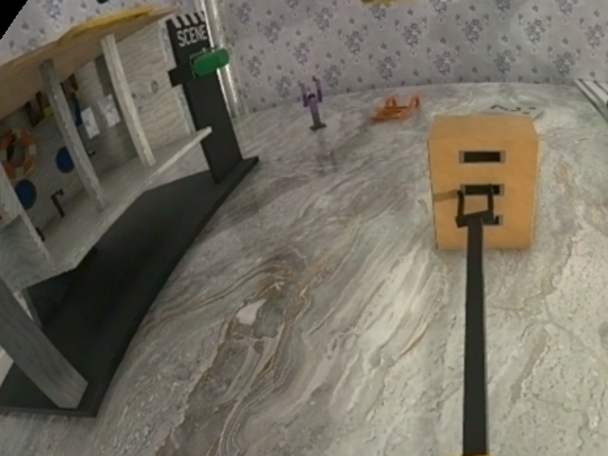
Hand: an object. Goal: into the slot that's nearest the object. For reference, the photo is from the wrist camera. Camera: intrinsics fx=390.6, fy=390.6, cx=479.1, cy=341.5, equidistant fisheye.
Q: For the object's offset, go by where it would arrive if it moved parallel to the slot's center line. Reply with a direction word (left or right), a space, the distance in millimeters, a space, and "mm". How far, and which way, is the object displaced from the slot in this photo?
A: left 4.0 mm
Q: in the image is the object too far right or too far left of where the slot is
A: too far left
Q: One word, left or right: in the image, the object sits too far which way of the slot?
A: left
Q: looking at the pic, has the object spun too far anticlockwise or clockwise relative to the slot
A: anticlockwise
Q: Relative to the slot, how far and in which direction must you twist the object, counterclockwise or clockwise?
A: Twist it 12° clockwise.
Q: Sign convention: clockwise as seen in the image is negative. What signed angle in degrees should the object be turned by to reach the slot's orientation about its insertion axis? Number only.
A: -12
